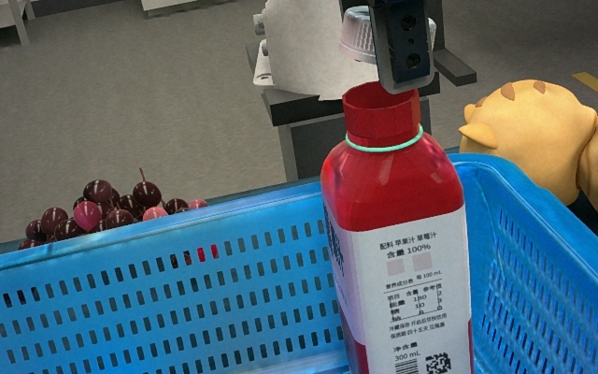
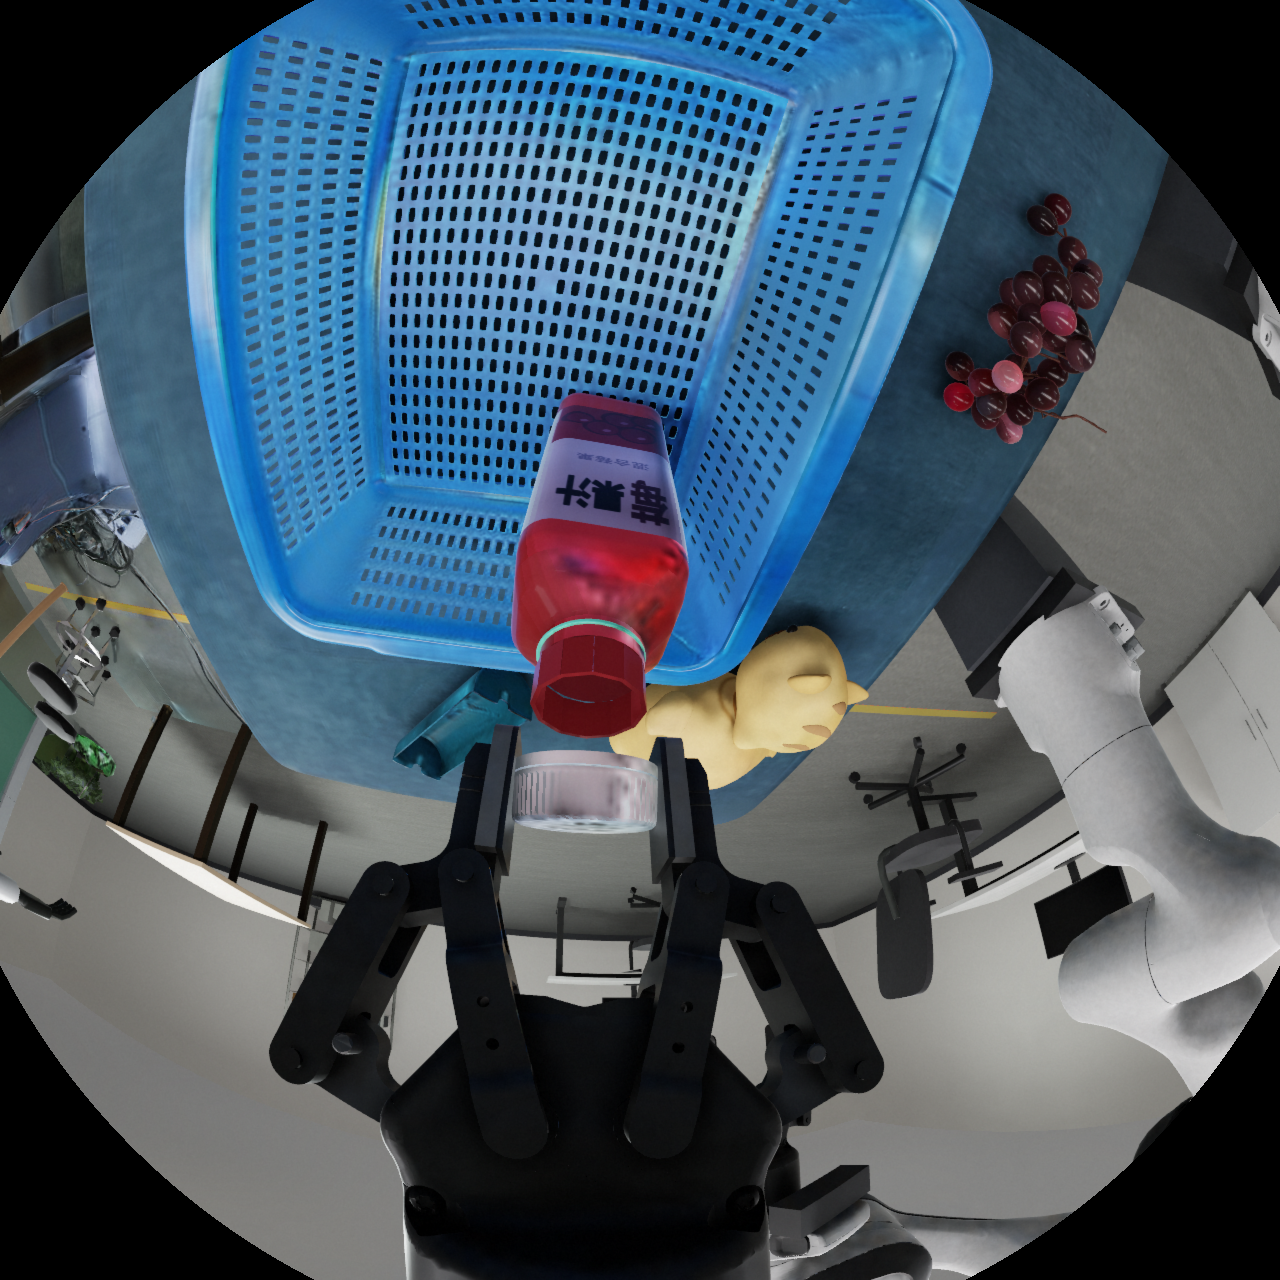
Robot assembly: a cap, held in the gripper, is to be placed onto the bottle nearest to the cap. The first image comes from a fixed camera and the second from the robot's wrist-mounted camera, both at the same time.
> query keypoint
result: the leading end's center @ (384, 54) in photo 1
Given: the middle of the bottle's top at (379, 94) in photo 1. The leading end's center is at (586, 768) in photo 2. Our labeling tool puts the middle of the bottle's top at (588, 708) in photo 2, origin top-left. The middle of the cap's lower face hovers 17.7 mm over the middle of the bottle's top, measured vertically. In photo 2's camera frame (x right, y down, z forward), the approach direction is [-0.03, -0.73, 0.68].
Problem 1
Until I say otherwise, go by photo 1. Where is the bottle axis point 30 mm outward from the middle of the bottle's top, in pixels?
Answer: (372, 29)

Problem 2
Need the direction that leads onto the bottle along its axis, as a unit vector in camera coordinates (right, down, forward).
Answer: [0.14, 0.88, 0.46]

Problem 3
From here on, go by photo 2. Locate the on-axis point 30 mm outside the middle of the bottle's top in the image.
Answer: (585, 802)

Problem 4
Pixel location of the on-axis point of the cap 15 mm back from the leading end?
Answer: (583, 821)

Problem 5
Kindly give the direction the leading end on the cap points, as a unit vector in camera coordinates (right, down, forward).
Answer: [0.01, -0.89, 0.46]

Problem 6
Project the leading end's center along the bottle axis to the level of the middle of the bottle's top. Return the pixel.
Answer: (588, 715)

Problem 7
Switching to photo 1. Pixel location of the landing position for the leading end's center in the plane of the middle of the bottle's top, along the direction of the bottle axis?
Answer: (388, 92)

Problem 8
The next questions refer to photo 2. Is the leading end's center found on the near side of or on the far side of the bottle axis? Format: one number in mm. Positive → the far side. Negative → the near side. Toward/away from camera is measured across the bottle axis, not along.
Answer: 4

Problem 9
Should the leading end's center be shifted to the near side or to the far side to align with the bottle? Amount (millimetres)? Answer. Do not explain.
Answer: Near side, 4 mm

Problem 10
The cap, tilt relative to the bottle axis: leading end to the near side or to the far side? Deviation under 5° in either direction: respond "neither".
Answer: Near side

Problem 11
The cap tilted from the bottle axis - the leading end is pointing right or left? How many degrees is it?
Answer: 0°

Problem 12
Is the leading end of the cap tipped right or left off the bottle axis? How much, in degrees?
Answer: 0°
